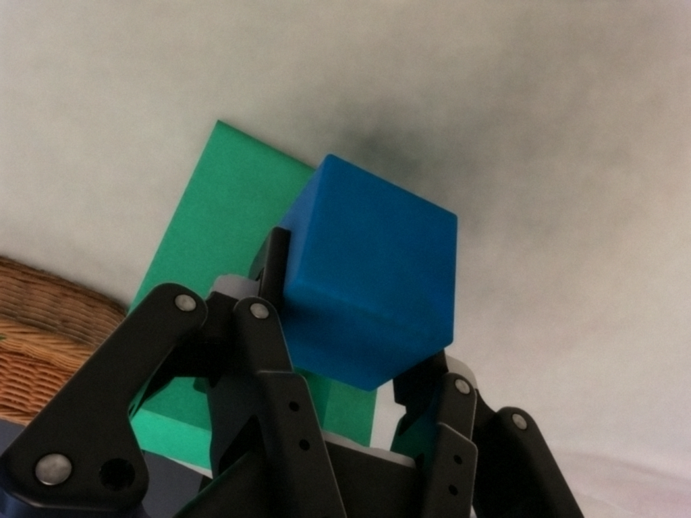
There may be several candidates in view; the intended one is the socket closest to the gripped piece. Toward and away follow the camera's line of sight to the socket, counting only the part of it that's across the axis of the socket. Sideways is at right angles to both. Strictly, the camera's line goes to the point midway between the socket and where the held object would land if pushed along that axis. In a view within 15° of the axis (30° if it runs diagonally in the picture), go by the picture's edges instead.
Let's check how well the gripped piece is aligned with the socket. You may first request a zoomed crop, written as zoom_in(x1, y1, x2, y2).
zoom_in(120, 138, 500, 518)
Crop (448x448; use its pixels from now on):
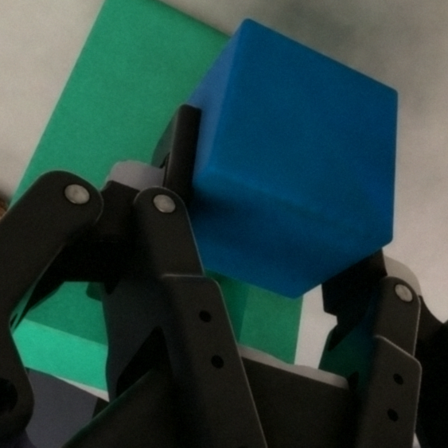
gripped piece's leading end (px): (235, 202)
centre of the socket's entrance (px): (183, 250)
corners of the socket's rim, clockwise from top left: (132, 157), (263, 213), (237, 349), (84, 295)
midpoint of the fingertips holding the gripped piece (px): (263, 159)
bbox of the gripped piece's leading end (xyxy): [139, 109, 312, 302]
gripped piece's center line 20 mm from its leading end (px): (264, 174)
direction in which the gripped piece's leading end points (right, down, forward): [-0.46, 0.47, 0.76]
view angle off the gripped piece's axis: 35°
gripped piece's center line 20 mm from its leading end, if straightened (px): (265, 174)
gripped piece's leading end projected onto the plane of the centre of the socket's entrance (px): (194, 240)
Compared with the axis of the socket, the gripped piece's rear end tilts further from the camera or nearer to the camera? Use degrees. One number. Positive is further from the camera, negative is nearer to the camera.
-1
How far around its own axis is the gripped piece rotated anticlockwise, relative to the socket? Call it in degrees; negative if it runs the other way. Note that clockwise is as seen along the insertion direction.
1
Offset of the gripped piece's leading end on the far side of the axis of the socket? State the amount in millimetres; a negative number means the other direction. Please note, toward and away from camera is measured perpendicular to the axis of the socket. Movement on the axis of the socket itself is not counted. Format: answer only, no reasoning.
5.8
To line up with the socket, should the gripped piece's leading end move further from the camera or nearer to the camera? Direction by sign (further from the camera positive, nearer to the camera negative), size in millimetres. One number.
-5.8
